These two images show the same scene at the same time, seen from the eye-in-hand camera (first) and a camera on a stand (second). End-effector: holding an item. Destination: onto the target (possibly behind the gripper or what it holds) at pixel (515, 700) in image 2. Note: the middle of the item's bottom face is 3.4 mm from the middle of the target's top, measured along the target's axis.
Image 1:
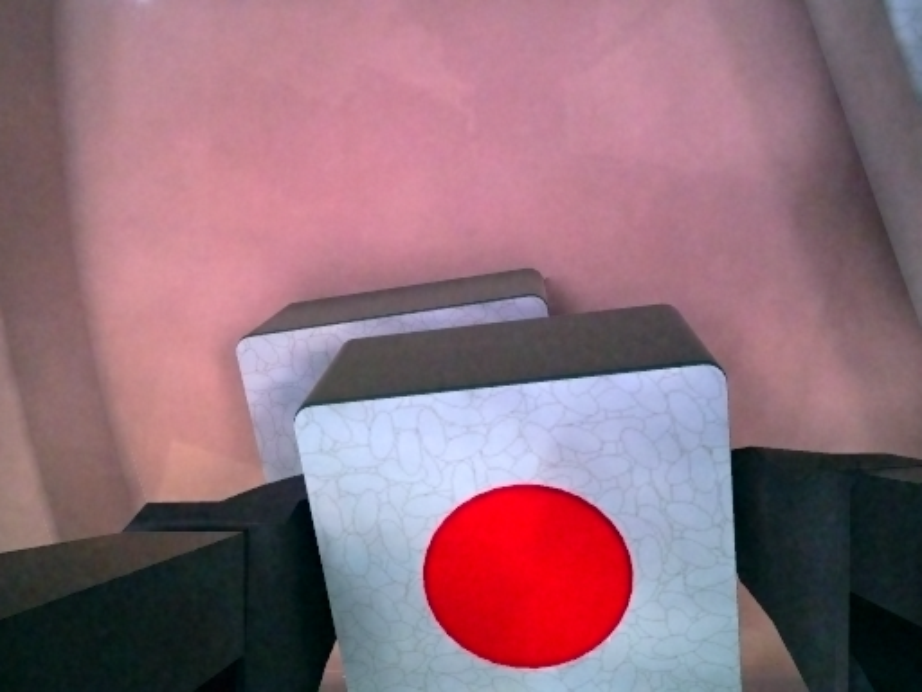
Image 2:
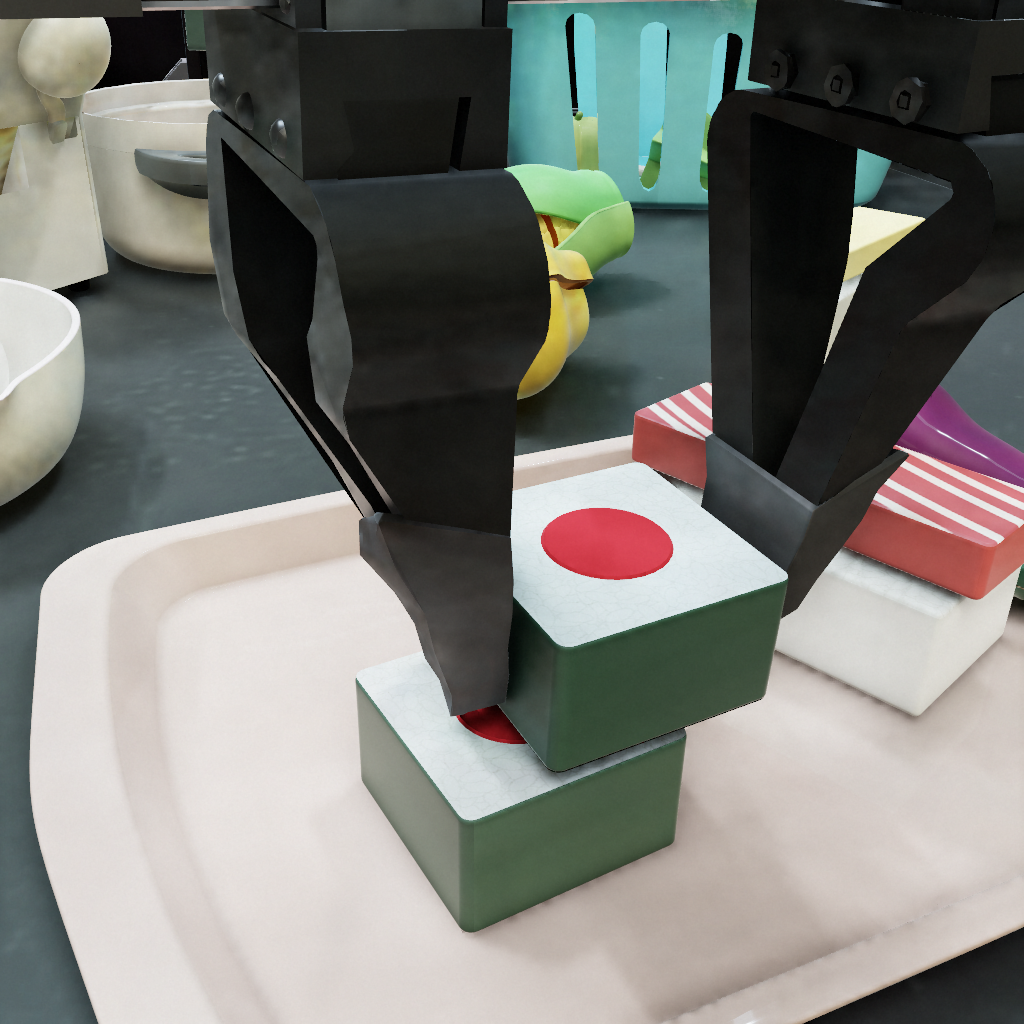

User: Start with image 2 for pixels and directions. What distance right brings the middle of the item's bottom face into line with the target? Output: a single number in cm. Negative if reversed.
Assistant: -1.16
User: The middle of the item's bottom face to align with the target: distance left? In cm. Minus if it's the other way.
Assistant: 1.16
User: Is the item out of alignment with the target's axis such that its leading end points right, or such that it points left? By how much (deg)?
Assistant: left, 1°
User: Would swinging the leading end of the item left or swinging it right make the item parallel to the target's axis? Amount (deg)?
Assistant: right, 1°
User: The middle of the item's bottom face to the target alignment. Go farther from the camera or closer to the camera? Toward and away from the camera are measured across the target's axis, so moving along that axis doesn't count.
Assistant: closer
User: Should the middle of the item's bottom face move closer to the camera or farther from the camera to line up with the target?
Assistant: closer
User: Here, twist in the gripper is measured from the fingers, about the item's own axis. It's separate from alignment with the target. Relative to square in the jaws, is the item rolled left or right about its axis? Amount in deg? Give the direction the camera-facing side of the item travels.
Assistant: right, 2°
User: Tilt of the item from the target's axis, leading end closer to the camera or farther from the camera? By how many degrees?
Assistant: farther, 2°
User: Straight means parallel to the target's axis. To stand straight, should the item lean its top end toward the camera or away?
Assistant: away
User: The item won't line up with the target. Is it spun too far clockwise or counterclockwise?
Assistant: It's spun 2° too far clockwise.
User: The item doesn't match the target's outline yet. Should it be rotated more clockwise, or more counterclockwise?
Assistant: It should be rotated more counterclockwise.
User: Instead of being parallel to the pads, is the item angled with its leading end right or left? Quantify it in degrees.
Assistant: 0°
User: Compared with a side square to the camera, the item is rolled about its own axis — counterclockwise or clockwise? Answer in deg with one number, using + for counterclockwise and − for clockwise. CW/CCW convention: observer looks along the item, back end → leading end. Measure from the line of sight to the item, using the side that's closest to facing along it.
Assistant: 36
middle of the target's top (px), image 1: (413,468)
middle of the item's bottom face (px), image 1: (524,476)
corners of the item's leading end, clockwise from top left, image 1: (338,337), (679,299), (698,605), (390,629)
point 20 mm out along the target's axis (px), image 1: (388,548)
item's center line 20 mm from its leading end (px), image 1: (527,572)
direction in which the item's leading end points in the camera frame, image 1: [0.06, -0.29, 0.96]
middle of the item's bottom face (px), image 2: (595,661)
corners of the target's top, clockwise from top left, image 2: (349,670), (555,606), (694,733), (464,824)
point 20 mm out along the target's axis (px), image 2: (518,585)
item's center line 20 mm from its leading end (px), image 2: (606,548)
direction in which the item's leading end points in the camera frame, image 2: [-0.04, 0.86, 0.51]
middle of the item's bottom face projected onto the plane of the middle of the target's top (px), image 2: (594,679)
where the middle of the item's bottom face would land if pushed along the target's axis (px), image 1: (524,465)
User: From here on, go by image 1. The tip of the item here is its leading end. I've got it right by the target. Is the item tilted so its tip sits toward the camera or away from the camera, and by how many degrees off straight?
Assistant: Tip toward the camera, 3°
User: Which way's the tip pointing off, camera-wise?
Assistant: Toward the camera.
